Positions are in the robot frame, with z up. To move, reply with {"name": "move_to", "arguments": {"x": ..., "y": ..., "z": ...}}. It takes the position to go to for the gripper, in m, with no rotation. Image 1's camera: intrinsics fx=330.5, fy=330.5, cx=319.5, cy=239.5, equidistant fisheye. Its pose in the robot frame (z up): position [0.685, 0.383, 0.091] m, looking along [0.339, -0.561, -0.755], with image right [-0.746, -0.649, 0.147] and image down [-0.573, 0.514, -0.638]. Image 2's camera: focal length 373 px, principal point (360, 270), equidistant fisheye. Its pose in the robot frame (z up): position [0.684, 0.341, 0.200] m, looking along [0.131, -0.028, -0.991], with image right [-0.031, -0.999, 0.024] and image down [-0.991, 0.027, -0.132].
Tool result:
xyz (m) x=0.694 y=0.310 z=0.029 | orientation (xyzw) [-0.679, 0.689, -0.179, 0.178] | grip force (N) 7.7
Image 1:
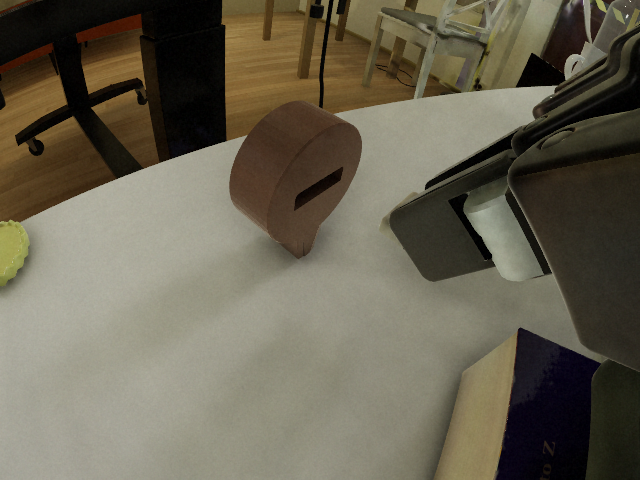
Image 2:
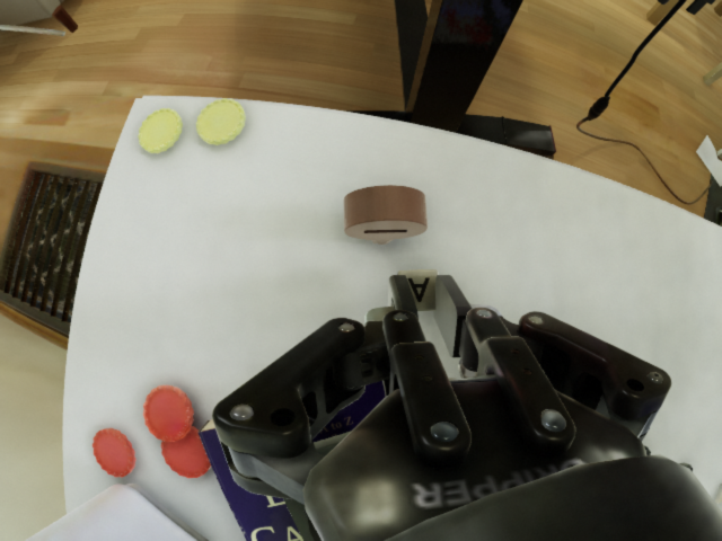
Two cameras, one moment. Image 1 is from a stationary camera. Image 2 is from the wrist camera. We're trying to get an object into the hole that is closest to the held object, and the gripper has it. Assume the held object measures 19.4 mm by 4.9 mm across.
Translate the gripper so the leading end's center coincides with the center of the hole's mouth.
{"name": "move_to", "arguments": {"x": 0.712, "y": 0.325, "z": 0.033}}
